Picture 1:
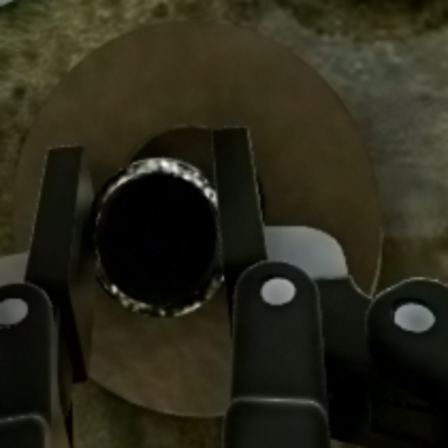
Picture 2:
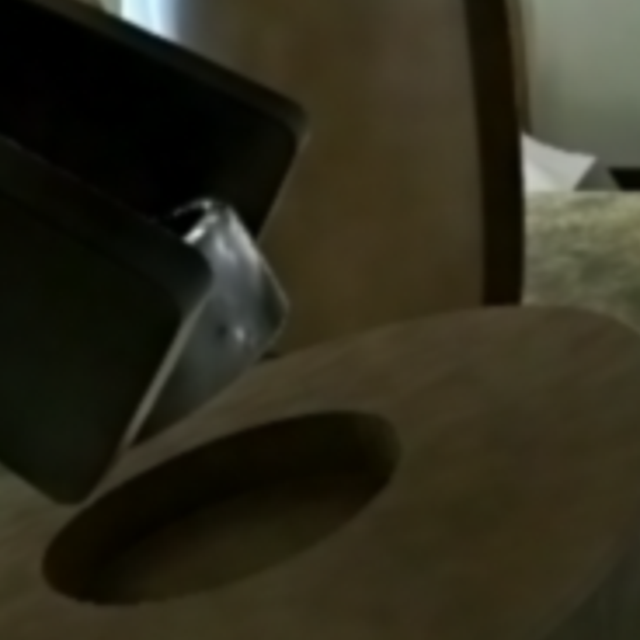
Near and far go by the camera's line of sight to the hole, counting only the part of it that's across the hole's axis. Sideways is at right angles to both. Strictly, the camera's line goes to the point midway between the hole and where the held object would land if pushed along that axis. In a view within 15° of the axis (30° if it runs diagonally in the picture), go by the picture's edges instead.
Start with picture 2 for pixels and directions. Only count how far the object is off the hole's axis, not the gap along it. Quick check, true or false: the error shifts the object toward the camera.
False
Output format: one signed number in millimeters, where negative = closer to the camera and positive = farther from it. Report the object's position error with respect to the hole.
5.7
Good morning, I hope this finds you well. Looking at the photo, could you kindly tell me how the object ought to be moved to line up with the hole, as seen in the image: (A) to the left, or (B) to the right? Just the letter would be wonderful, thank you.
B
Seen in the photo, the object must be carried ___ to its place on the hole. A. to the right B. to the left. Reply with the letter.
A
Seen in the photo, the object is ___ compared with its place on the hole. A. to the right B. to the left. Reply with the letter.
B
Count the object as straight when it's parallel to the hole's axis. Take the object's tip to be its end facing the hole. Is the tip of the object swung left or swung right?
It's swung right.
